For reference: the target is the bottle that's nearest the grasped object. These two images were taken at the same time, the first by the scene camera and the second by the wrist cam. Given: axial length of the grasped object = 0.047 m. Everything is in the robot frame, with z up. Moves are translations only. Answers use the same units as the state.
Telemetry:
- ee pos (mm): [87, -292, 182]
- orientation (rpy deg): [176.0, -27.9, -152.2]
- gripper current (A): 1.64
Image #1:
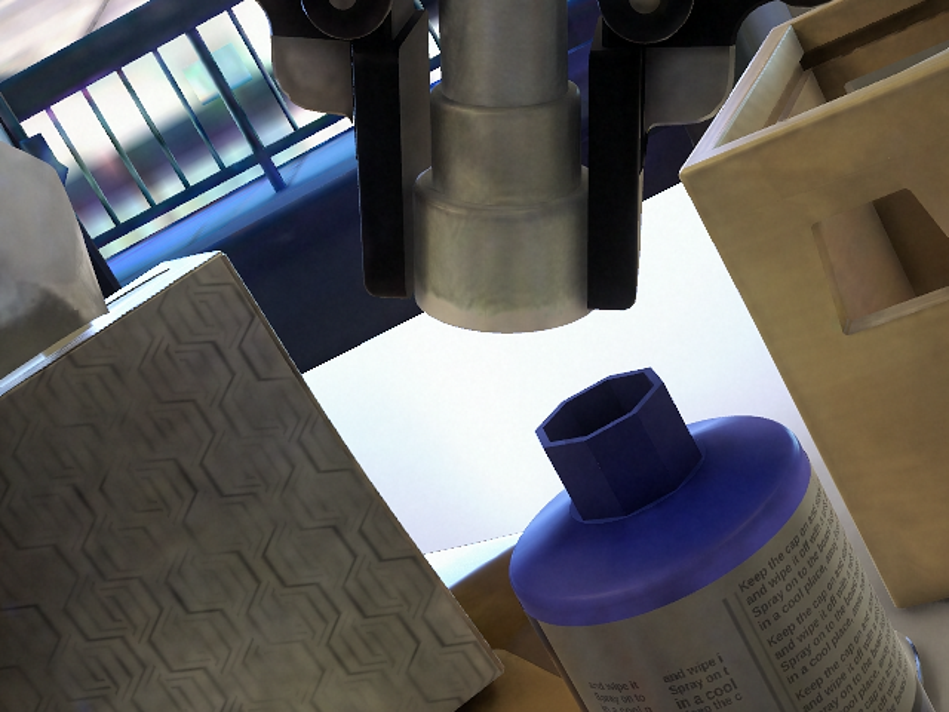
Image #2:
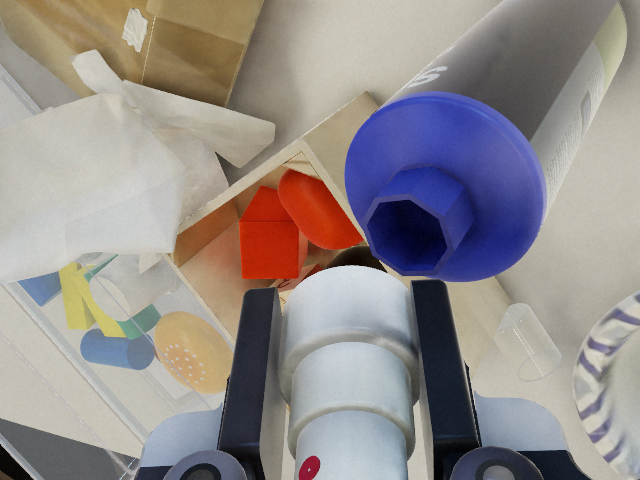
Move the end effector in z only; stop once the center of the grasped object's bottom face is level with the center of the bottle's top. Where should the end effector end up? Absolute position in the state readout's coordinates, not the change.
[87, -292, 159]
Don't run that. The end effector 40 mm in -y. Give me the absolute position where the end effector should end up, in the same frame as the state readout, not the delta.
[87, -332, 182]
